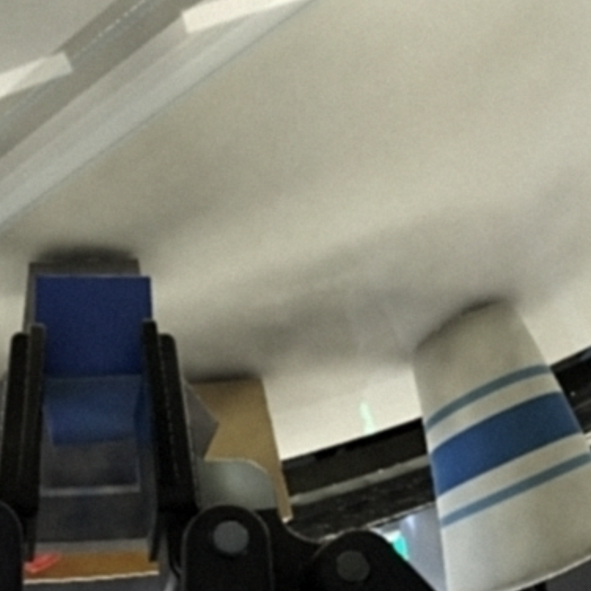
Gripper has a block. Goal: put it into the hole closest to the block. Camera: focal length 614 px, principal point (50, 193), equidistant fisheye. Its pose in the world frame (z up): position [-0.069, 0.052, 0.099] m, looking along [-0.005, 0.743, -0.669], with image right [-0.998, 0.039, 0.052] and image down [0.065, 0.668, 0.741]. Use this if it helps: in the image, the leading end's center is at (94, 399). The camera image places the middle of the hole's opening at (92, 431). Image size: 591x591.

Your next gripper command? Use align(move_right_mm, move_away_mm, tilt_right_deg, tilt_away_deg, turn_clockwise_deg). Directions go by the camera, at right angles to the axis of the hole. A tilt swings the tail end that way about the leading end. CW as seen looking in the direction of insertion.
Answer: align(0.0, -5.1, 1, -9, 1)

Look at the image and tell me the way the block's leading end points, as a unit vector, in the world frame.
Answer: [0.00, 0.99, 0.16]

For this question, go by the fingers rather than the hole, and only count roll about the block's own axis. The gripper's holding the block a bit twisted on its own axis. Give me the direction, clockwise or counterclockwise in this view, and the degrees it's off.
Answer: Counterclockwise, 4°

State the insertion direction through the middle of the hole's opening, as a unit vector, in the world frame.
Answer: [0.00, 1.00, 0.00]

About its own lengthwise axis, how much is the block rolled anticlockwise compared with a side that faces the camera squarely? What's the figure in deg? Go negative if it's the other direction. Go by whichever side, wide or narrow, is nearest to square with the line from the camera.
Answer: 5

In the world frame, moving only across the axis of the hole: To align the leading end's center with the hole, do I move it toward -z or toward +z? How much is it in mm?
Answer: 5 mm +z

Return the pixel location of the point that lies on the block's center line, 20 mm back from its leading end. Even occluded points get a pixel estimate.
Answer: (95, 346)

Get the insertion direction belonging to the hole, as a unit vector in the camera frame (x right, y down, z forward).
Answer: [0.04, 0.67, 0.74]

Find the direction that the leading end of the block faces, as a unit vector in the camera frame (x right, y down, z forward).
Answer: [0.05, 0.78, 0.63]

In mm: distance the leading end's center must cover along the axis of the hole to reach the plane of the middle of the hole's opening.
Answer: 7 mm

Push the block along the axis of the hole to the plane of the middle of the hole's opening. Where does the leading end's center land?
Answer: (93, 411)

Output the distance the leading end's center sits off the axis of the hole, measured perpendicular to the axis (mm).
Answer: 5
